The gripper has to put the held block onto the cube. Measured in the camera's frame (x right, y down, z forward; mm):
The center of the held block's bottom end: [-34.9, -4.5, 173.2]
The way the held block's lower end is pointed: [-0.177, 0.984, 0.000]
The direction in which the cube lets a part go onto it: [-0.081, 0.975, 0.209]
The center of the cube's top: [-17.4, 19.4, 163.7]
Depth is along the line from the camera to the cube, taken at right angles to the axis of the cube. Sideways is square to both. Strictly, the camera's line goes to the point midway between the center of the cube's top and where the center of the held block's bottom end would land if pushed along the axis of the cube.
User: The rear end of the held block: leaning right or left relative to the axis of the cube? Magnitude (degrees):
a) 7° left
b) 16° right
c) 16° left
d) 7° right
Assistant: d

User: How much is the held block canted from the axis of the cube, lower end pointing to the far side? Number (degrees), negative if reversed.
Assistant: -11

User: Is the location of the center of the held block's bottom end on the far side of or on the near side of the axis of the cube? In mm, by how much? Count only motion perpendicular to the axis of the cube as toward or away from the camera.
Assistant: 16.7 mm to the far side

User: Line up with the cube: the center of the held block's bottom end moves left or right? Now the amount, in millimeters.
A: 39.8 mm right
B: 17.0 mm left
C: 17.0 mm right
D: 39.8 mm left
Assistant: C
